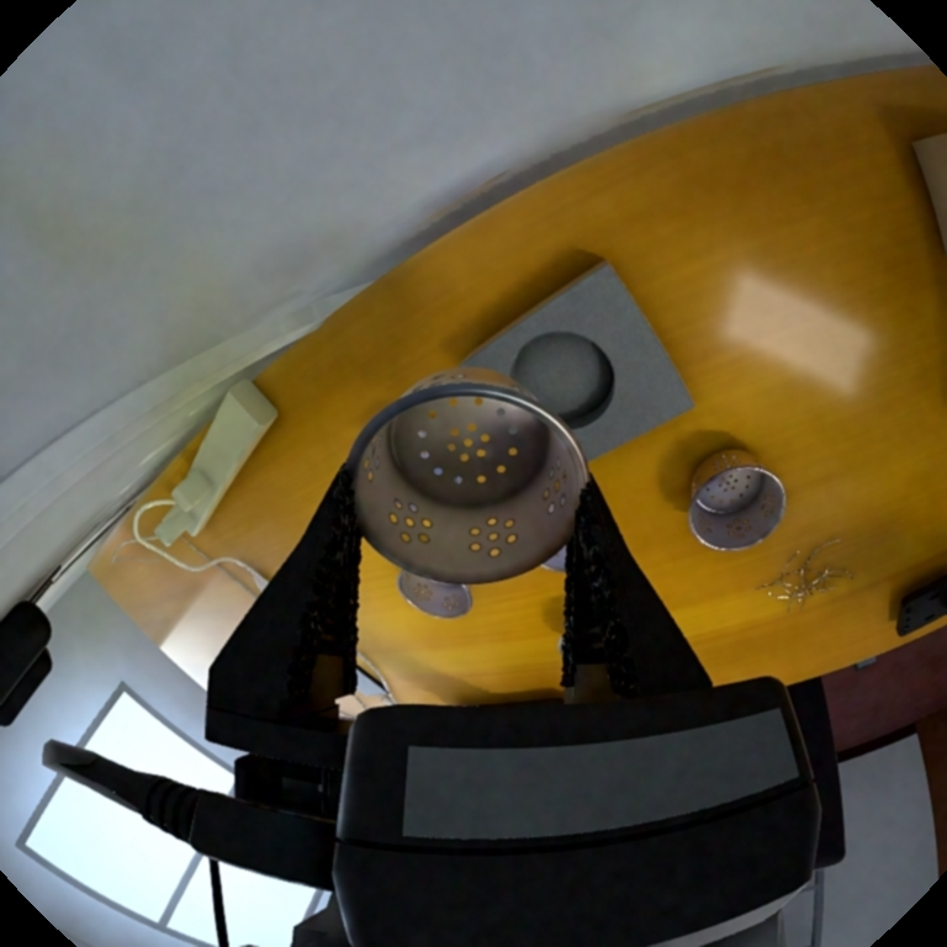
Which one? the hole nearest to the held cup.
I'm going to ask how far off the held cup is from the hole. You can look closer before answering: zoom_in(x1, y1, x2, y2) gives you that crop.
zoom_in(340, 150, 750, 560)
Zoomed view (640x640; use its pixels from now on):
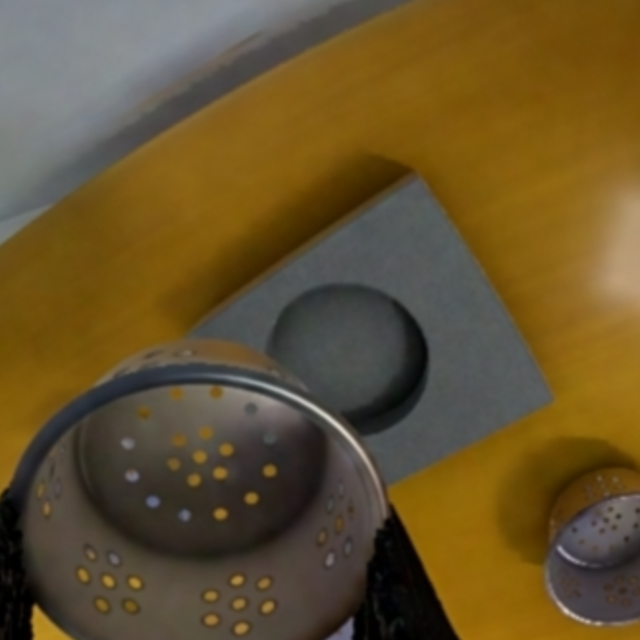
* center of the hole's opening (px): (346, 363)
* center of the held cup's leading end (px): (199, 455)
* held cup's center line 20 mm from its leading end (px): (198, 503)
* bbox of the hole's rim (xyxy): [264, 282, 429, 437]
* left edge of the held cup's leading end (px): (76, 424)
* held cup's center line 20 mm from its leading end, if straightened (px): (173, 502)
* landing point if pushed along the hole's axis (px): (279, 317)
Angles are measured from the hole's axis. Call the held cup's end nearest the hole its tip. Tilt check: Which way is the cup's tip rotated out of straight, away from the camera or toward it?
The tip is rotated 5° away from the camera.
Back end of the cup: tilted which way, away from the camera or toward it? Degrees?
Toward the camera, 5°
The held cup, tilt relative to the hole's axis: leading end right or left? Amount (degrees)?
15° left
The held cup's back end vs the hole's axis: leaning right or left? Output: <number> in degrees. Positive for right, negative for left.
15
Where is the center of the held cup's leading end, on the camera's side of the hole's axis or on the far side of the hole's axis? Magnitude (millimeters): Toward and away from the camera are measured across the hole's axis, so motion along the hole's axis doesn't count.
7.5 mm to the camera's side
